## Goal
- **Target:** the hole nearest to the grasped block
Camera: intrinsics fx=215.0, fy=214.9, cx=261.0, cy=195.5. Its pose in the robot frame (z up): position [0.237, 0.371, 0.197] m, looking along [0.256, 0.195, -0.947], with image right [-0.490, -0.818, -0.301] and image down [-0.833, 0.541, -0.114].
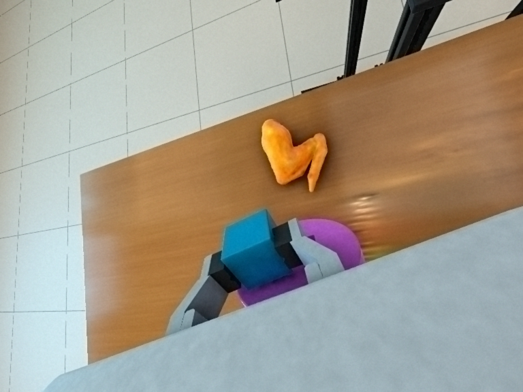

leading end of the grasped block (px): (268, 263)
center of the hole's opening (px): (292, 256)
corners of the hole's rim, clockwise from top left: (270, 247), (314, 234), (321, 266), (267, 281)
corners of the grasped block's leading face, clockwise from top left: (247, 256), (285, 239), (294, 272), (247, 291)
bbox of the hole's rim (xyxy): [267, 234, 321, 281]
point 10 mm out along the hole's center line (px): (286, 243)
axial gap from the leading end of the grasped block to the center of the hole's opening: 5 mm
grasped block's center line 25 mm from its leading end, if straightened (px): (250, 231)
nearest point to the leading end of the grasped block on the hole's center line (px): (289, 250)
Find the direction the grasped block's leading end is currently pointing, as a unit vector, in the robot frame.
[-0.74, 0.12, -0.66]
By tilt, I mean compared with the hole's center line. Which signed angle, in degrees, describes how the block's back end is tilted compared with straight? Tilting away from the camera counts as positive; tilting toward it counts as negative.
-7°
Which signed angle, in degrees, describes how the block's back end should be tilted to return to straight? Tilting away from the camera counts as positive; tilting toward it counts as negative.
+7°
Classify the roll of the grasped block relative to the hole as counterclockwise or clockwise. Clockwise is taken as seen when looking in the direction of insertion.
counterclockwise
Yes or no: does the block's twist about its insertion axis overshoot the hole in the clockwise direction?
No
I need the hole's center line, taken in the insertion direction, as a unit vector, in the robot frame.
[-0.81, 0.19, -0.55]
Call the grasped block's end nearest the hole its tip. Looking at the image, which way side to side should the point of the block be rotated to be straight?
Left
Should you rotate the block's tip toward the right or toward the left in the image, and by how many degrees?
Toward the left, 6°
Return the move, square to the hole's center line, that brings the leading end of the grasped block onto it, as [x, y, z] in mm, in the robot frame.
[0.6, -14.5, -6.0]
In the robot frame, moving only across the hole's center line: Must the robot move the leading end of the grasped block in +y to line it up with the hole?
no
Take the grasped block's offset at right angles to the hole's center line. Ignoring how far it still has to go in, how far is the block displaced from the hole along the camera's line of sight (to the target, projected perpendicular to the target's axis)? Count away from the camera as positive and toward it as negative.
-2 mm
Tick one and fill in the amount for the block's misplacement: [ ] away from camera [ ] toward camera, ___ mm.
Toward camera, 2 mm
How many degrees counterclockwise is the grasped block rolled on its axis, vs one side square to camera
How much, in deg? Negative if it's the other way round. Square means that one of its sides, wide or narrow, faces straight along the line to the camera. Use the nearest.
-22
